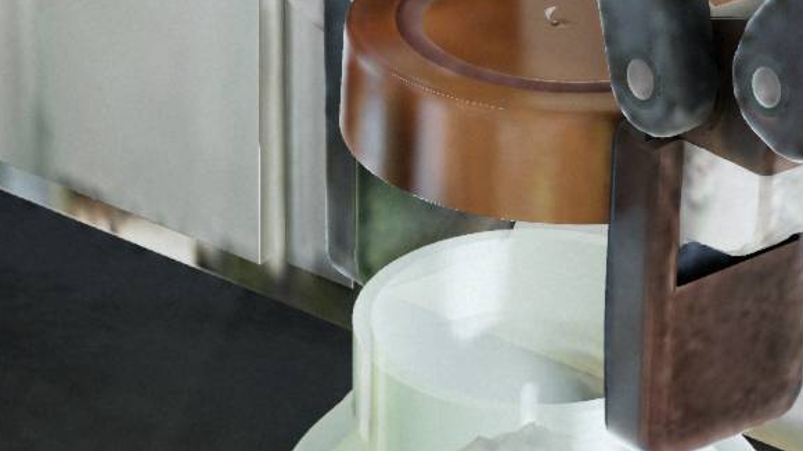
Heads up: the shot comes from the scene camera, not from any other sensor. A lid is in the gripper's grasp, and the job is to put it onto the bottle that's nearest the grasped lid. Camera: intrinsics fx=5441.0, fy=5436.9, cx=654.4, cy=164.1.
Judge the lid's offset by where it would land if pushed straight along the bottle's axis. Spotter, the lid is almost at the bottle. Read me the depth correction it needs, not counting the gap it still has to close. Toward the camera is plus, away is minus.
+3 mm
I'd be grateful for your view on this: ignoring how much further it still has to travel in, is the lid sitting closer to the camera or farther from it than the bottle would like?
farther
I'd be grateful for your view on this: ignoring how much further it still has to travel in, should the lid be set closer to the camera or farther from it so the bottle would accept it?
closer
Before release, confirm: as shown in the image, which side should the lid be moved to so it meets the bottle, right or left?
Left
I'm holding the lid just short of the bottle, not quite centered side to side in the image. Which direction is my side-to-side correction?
Leftward.
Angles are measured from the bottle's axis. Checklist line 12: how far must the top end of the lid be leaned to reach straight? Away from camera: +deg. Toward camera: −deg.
-3.5°
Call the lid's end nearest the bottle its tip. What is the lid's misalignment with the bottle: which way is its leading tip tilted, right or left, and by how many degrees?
Left, 1.8 degrees
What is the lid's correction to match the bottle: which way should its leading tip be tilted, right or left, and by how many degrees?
Right, 1.8 degrees
